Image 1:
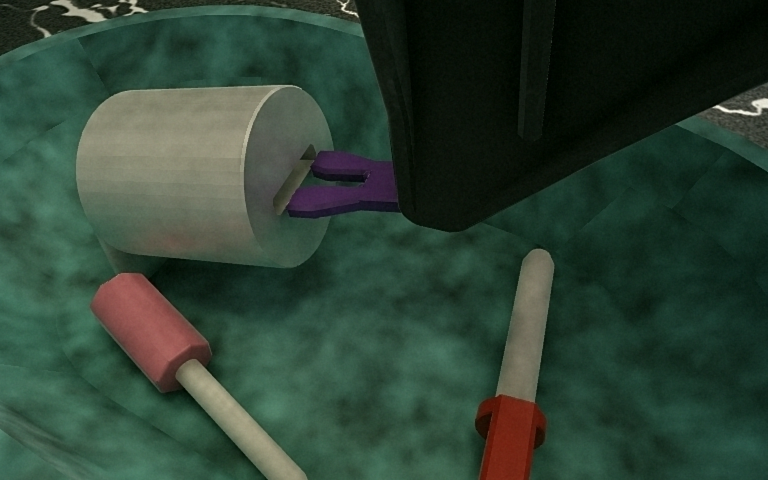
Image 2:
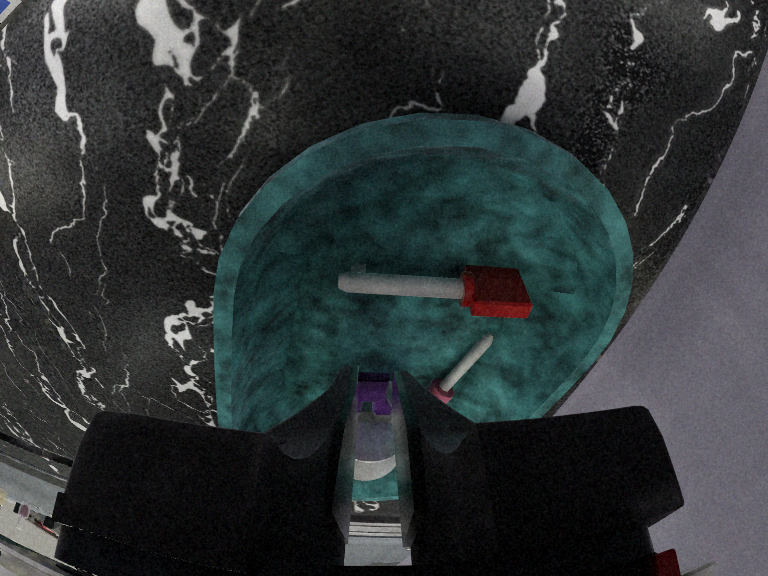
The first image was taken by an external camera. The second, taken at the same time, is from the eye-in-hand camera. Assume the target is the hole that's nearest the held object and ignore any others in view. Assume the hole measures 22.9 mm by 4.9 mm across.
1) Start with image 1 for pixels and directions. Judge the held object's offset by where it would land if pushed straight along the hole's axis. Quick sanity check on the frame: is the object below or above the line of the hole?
Below
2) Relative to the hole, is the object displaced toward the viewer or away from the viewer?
Away from the viewer
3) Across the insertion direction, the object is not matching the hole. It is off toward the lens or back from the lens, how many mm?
Back from the lens, 3 mm.
